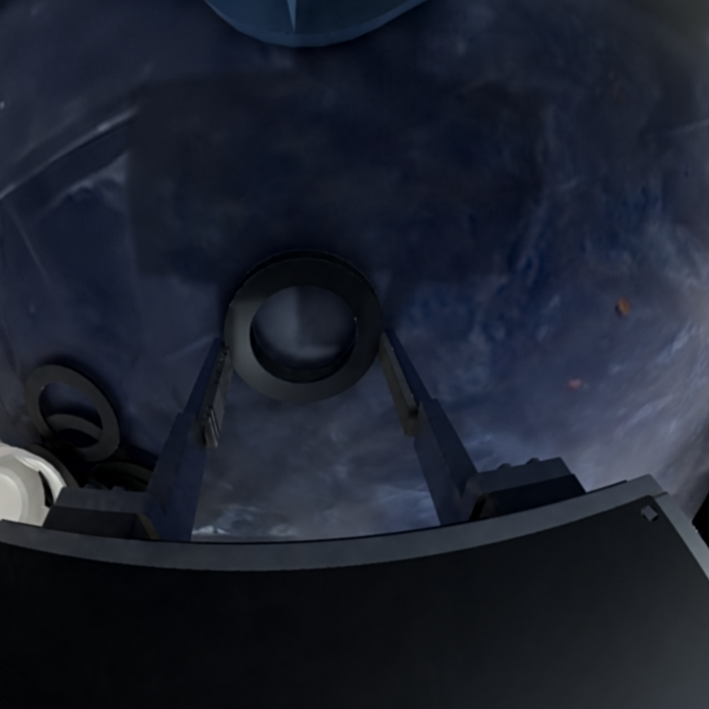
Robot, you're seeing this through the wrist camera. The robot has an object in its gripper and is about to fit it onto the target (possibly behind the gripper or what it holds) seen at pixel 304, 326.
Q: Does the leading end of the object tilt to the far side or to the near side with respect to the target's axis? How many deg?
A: Far side, 1°

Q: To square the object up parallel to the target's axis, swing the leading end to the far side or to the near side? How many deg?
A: Near side, 1°

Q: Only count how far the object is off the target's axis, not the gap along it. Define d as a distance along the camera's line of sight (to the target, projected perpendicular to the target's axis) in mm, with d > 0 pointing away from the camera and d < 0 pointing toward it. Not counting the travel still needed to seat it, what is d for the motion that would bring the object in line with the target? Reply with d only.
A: -1.9

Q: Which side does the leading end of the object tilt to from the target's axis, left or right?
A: Left
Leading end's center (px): (303, 334)
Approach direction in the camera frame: [-0.03, -0.47, 0.88]
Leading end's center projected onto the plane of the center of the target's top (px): (304, 330)
